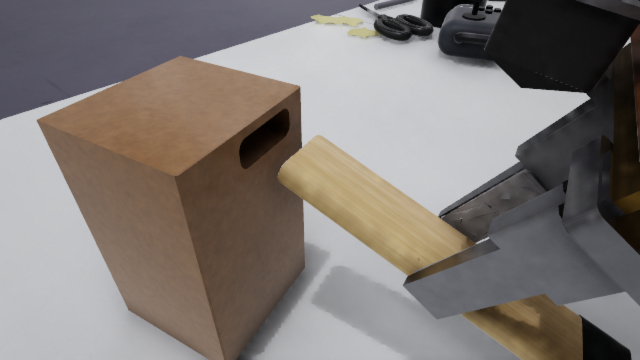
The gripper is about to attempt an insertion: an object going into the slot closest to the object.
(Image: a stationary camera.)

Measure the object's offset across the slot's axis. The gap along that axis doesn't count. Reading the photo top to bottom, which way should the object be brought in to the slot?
Toward the top
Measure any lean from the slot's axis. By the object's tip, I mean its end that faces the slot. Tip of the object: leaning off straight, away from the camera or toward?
Toward
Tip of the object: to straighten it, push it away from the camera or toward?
Away
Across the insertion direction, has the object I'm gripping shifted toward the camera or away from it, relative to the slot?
It has shifted away from the camera.
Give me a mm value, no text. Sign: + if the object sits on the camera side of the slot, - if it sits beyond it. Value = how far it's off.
-13.3
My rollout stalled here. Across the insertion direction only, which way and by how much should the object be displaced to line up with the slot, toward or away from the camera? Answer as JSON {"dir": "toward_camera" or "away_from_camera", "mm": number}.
{"dir": "toward_camera", "mm": 13.3}
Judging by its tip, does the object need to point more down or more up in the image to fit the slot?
down
